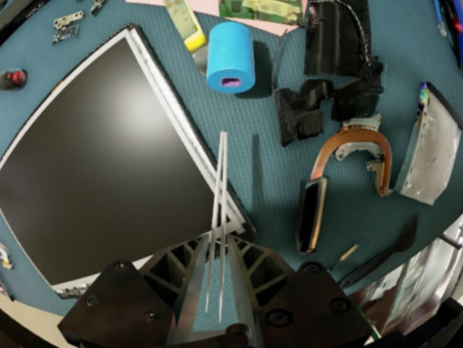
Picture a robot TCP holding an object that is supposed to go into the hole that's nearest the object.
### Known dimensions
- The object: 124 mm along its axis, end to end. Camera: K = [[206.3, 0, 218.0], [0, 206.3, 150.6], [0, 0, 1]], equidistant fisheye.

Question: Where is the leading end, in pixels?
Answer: (224, 132)
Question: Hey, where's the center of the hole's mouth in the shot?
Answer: (230, 82)
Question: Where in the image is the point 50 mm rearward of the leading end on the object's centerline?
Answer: (219, 222)
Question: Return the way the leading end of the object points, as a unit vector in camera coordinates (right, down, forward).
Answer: [0.05, -1.00, 0.08]
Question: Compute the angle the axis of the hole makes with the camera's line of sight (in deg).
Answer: 59°
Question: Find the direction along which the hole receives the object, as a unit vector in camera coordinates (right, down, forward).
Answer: [0.03, -0.98, 0.21]
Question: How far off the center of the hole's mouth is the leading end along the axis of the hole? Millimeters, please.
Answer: 30 mm
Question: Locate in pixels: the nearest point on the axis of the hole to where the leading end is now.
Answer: (230, 130)
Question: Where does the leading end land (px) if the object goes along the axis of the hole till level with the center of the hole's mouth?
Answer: (225, 85)
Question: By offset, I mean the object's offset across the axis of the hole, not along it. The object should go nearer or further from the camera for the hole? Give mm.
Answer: Nearer, 3 mm.
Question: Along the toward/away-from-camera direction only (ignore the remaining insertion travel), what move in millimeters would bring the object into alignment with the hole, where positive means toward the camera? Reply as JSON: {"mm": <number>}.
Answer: {"mm": 3}
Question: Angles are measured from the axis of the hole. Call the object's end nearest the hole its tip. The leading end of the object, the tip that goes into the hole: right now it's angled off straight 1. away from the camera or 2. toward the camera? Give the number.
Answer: 2
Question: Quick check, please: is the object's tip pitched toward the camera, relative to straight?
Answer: Yes
